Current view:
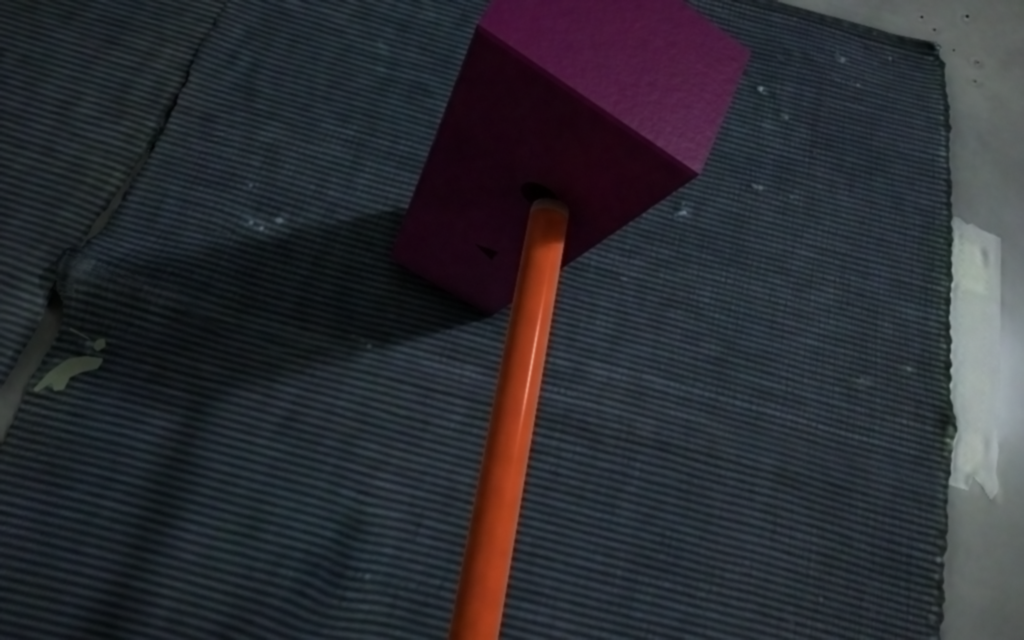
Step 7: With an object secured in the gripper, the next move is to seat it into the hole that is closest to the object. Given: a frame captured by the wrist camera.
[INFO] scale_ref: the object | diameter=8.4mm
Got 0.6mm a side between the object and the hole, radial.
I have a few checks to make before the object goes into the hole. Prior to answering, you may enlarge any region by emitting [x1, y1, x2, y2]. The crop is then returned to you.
[460, 140, 620, 300]
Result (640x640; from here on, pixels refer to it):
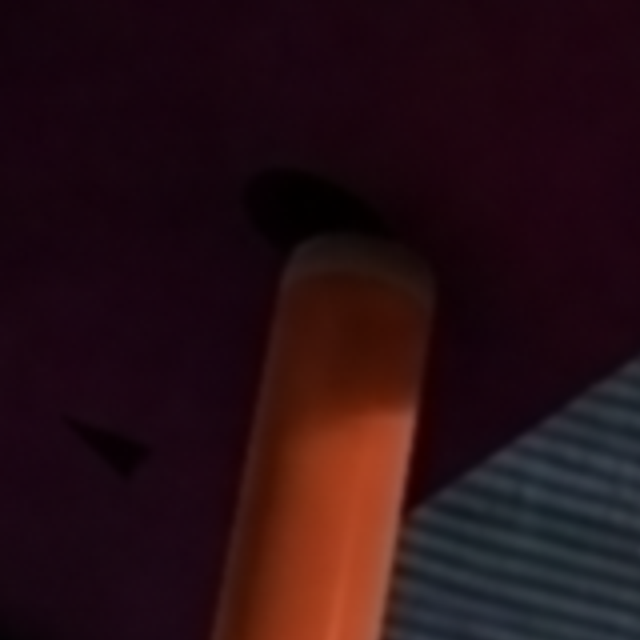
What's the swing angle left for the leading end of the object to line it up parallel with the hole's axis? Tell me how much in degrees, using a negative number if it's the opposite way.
-15
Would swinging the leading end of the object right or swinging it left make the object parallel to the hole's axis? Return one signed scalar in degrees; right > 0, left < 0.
15
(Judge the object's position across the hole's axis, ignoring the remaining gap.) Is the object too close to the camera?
Yes.
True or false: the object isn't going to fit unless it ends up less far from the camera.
False
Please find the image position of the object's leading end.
[361, 272]
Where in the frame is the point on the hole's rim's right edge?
[394, 265]
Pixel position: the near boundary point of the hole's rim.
[338, 185]
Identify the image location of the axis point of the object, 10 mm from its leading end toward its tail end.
[332, 435]
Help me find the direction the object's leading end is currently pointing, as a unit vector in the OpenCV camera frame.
[0.18, -0.93, 0.33]
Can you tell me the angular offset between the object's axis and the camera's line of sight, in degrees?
59
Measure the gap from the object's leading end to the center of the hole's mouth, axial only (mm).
3
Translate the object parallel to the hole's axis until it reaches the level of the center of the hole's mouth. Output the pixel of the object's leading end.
[381, 233]
